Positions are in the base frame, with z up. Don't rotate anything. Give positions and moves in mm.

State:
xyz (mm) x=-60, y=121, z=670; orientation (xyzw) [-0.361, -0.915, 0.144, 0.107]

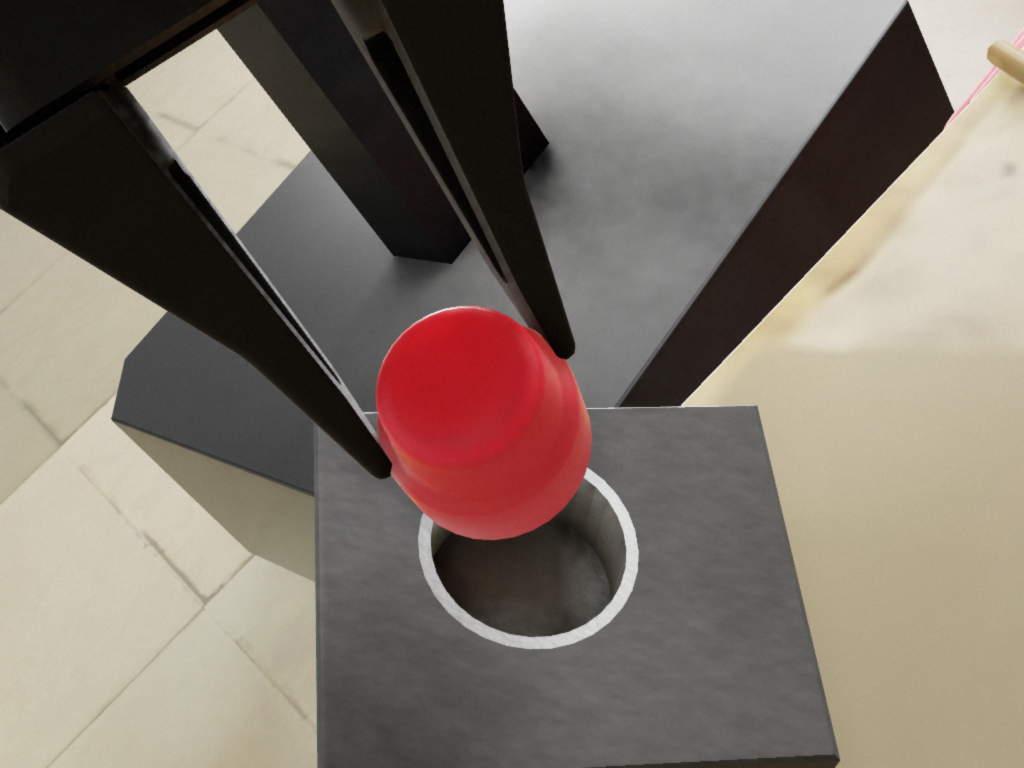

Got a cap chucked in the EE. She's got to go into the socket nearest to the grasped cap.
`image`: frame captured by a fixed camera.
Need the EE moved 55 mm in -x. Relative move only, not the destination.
x=-55, y=0, z=0

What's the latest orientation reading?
[-0.361, -0.915, 0.144, 0.107]
